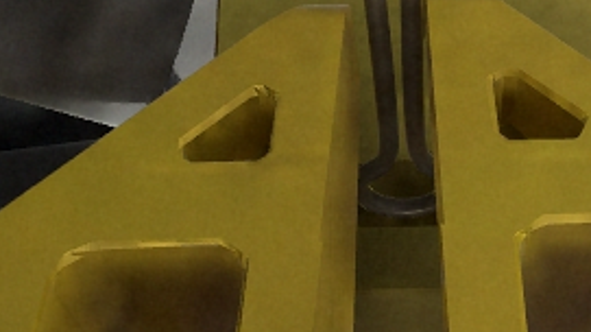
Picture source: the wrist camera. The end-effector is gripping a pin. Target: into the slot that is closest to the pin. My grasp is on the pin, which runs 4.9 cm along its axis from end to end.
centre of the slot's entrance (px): (425, 191)
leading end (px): (407, 213)
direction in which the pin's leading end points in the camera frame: [-0.02, 0.60, 0.80]
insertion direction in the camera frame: [-0.03, 0.49, 0.87]
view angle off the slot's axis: 23 deg
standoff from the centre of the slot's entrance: 3 mm
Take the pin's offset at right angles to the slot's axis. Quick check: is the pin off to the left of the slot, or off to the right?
It's off to the left.
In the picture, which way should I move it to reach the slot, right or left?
right
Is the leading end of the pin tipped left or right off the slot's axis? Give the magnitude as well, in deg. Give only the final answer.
0 deg
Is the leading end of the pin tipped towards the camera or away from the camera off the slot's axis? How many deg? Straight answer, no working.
towards, 8 deg
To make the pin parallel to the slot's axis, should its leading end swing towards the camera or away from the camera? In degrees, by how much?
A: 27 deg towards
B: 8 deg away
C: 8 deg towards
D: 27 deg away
B
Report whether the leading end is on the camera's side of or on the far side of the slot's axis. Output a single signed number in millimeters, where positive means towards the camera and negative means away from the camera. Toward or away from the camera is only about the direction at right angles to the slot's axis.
3
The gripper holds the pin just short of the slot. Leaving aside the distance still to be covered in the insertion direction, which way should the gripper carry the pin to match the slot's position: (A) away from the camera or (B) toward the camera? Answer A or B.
A
